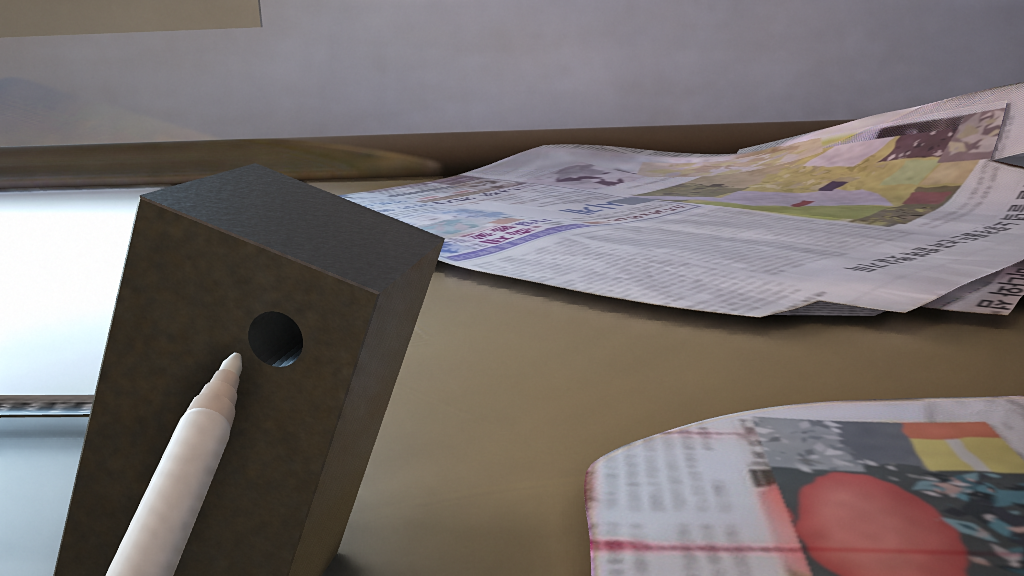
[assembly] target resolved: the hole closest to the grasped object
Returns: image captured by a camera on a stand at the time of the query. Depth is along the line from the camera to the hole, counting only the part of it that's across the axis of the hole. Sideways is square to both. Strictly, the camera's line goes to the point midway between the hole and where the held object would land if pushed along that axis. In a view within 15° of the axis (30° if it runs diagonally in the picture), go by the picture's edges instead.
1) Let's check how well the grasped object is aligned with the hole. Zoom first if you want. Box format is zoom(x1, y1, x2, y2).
zoom(120, 280, 360, 520)
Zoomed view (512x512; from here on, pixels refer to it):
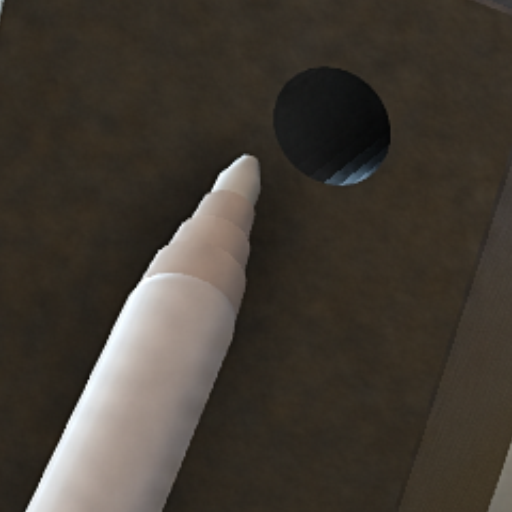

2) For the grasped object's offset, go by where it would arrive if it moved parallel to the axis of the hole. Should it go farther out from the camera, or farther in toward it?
Farther in toward the camera, 6.3 mm.

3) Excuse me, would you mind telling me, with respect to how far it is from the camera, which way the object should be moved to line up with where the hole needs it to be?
Nearer the camera

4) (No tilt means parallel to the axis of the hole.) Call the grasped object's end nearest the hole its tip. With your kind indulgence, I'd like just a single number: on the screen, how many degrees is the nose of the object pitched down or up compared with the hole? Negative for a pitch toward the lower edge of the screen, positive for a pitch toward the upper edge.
+21.3°

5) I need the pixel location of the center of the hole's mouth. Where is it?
(331, 126)

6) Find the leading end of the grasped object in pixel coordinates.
(250, 160)

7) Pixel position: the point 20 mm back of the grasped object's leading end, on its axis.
(170, 339)

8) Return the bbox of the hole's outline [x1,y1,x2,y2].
[273, 66, 390, 185]

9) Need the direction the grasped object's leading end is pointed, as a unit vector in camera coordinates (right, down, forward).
[0.04, -0.59, 0.80]

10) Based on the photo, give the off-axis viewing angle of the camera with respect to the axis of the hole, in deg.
30.6

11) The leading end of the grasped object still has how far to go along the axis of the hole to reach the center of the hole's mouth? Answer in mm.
2.5 mm

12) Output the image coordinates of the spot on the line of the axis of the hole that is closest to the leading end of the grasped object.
(318, 136)

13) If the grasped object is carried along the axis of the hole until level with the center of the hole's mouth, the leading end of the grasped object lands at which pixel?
(264, 150)
